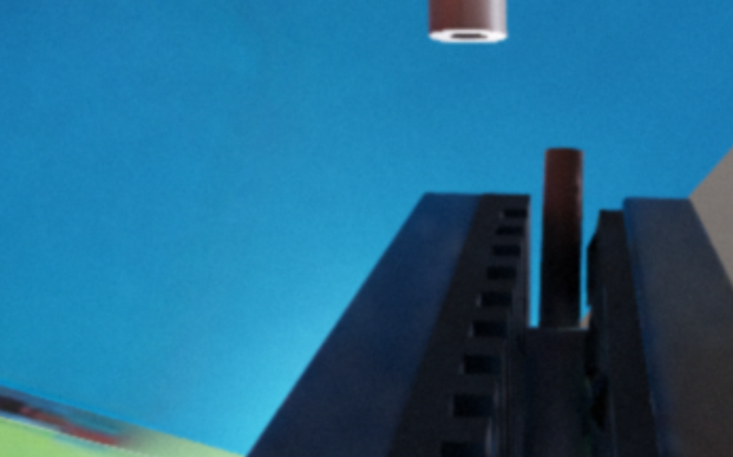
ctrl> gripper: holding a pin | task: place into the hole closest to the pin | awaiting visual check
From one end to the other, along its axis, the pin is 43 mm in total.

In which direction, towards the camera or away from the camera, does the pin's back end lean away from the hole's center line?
towards
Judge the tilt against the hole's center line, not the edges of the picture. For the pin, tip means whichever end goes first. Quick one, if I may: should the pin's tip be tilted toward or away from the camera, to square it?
Toward
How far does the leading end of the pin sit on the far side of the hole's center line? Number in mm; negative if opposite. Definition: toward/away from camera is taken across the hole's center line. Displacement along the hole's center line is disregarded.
-2.4
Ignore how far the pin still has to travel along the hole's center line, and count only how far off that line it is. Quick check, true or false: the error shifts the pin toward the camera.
True
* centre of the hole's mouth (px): x=468, y=35
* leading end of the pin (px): x=564, y=147
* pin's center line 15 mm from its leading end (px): x=559, y=330
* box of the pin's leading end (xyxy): [544, 144, 583, 151]
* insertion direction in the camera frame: [0.03, -1.00, -0.08]
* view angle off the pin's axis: 80 deg
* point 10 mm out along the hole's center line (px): x=465, y=155
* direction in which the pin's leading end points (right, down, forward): [0.03, -1.00, 0.03]
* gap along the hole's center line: 9.2 mm
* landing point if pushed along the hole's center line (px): x=568, y=34
